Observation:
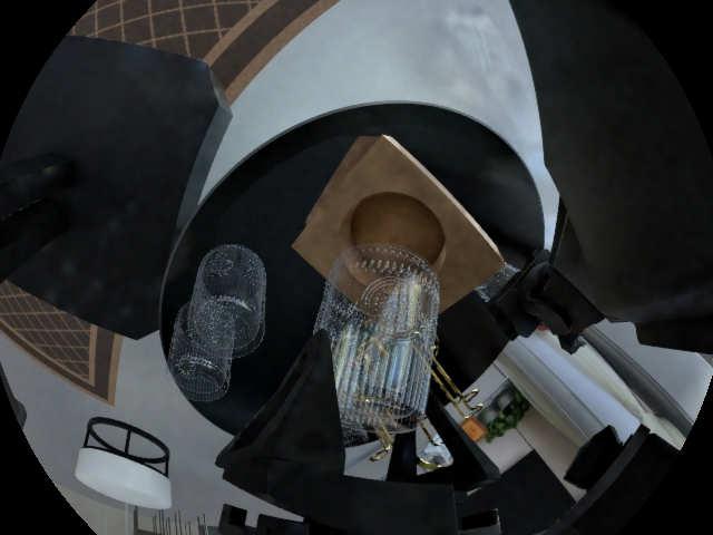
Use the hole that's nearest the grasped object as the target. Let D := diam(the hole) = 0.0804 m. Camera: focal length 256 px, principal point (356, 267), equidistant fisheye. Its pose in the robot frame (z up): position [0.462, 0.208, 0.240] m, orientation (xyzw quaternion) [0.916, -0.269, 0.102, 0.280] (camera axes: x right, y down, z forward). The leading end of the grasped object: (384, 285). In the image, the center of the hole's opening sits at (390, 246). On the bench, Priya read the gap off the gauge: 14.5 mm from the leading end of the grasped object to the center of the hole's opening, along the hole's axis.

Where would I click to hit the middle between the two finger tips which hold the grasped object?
(371, 363)
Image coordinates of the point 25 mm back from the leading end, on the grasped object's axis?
(378, 313)
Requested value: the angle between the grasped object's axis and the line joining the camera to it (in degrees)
48
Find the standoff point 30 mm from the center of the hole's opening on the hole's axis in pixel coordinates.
(382, 264)
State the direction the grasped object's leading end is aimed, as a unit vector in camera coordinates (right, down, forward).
[0.21, -0.69, 0.70]
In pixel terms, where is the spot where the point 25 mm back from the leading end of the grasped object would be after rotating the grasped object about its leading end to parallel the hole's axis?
(376, 304)
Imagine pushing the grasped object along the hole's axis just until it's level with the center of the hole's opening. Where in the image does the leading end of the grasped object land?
(387, 275)
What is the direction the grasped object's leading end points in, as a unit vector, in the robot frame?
[0.58, -0.01, -0.82]
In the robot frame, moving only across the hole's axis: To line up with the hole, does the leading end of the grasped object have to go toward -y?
No
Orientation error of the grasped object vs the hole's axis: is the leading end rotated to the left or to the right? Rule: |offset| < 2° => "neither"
Left
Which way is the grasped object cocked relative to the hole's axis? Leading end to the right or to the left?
Left
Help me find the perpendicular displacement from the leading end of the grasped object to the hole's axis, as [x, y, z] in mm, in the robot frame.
[11.8, 20.9, -0.5]
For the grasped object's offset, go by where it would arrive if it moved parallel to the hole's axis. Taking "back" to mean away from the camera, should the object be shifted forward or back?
forward
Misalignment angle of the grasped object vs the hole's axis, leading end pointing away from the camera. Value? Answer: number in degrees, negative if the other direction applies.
-15
